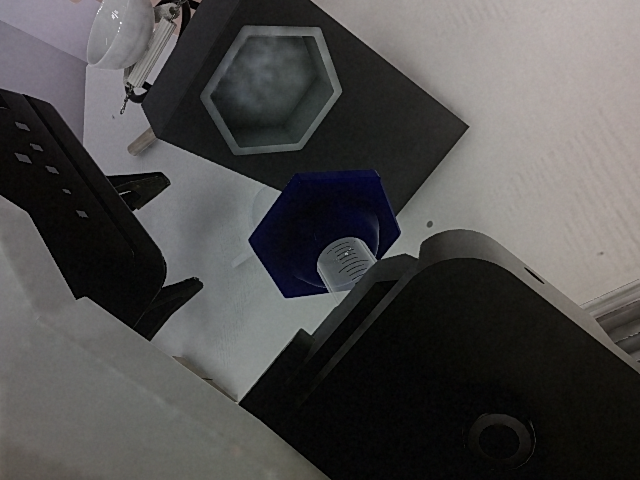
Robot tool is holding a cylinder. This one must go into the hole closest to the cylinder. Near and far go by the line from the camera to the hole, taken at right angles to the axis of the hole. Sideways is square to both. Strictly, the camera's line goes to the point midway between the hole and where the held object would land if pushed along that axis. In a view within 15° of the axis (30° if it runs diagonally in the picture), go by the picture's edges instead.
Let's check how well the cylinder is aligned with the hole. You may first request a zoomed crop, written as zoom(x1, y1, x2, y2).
zoom(30, 0, 410, 380)
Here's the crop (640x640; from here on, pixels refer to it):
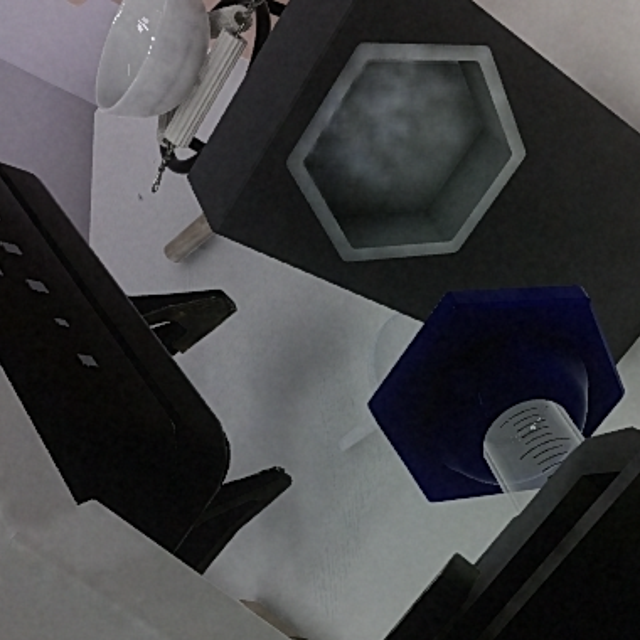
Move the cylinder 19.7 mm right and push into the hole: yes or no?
No. Tilt the cylinder's tail end 2.2 degrees right and 7.4 degrees farther from the camera, pivoting on its leading end. Then make that move, and push it straight in.
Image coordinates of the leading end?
(498, 392)
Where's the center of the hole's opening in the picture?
(413, 158)
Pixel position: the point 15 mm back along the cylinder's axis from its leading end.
(523, 431)
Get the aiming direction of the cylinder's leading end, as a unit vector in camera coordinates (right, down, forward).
[-0.34, -0.56, 0.76]
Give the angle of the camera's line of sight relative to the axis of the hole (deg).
33.5
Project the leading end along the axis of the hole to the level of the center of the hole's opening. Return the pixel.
(361, 205)
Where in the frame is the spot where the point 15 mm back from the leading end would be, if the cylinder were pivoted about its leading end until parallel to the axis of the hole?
(529, 435)
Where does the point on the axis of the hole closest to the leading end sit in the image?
(566, 333)
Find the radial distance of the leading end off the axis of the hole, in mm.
19.7
